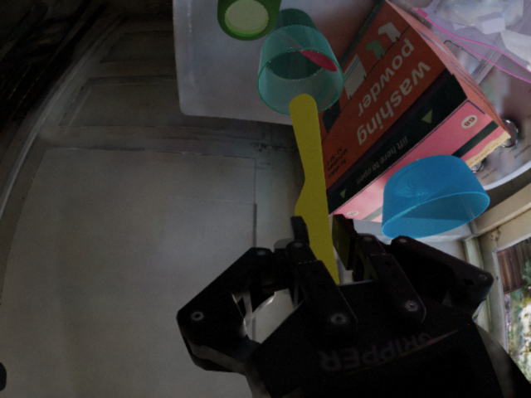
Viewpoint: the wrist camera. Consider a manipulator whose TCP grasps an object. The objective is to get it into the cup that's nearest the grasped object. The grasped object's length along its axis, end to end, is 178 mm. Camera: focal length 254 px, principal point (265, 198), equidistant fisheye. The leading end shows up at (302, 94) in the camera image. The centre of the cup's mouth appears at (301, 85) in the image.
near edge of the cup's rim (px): (294, 50)
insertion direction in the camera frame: [0.00, -0.89, 0.46]
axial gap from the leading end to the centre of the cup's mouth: 14.3 mm
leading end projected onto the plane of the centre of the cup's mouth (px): (301, 85)
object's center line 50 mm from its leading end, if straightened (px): (308, 132)
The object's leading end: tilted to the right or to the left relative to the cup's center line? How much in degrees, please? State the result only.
0°
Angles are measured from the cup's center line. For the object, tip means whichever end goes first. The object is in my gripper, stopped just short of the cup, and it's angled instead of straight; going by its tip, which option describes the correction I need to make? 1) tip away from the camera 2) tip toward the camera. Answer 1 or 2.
1
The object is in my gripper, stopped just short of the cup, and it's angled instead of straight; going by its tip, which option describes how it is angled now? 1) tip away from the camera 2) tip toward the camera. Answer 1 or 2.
2
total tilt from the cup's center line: 4°
